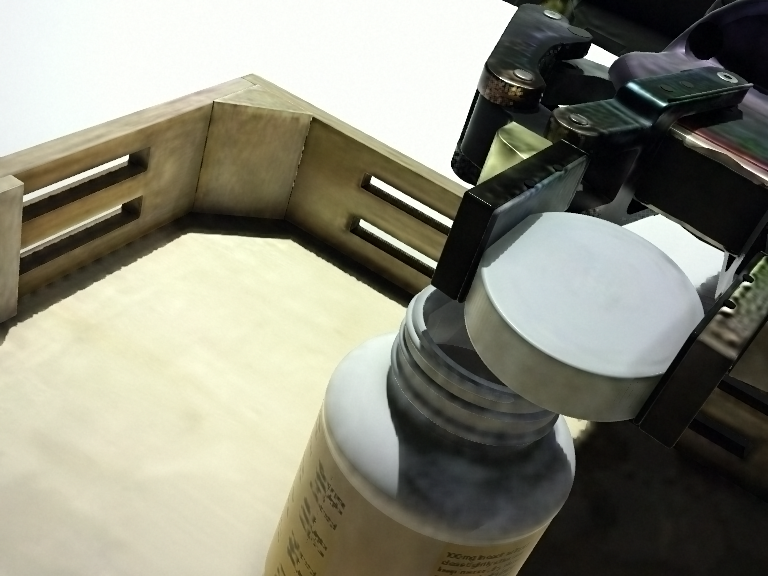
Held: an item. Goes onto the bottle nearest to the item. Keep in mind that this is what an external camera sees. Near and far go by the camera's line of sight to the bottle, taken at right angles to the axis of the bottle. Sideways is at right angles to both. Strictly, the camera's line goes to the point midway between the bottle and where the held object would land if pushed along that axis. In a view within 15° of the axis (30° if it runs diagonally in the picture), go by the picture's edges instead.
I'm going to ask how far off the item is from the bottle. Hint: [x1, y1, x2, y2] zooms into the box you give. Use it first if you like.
[310, 146, 740, 576]
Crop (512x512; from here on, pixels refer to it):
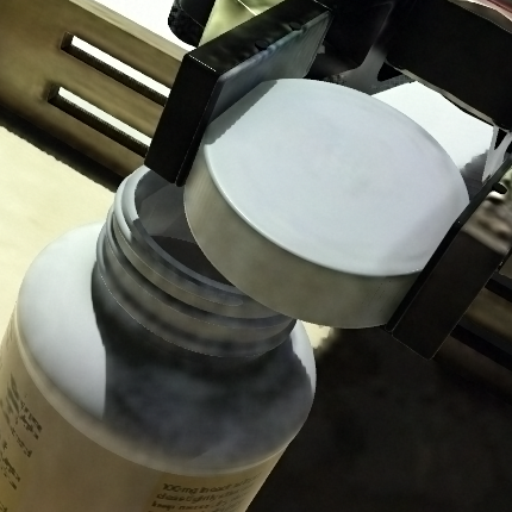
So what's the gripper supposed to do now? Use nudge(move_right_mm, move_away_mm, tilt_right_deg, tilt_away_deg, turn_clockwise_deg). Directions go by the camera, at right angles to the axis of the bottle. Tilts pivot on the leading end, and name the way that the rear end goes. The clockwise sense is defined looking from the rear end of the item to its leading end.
nudge(-12.0, 5.2, 3, 11, 0)
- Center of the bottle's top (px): [223, 222]
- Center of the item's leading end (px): [311, 220]
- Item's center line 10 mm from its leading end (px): [333, 175]
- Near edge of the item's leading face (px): [270, 309]
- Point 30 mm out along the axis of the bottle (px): [297, 72]
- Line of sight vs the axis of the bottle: 56 degrees
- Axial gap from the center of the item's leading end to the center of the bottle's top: 0.011 m
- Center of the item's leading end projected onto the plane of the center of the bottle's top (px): [281, 274]
